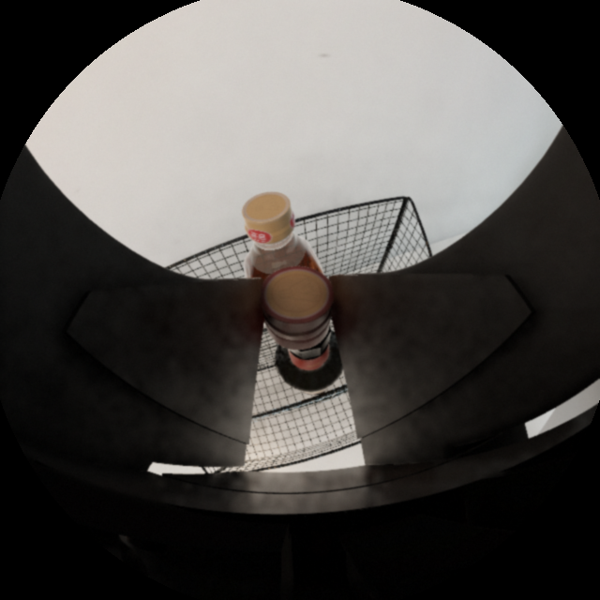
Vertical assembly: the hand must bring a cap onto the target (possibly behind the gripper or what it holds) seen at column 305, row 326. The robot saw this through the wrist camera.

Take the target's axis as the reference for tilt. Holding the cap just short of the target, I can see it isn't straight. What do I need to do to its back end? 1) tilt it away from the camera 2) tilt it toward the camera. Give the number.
2
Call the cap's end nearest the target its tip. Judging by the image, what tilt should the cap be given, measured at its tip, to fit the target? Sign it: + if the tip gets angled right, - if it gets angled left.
5.4°
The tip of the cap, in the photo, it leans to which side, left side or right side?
left
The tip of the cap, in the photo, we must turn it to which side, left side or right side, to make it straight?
right
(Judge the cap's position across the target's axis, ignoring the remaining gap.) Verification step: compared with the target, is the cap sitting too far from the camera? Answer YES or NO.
YES
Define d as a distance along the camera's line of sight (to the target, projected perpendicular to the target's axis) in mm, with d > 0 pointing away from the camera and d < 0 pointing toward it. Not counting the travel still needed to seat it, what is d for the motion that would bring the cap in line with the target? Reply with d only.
-1.0
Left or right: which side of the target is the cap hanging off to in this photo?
left
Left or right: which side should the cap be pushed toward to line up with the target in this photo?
right
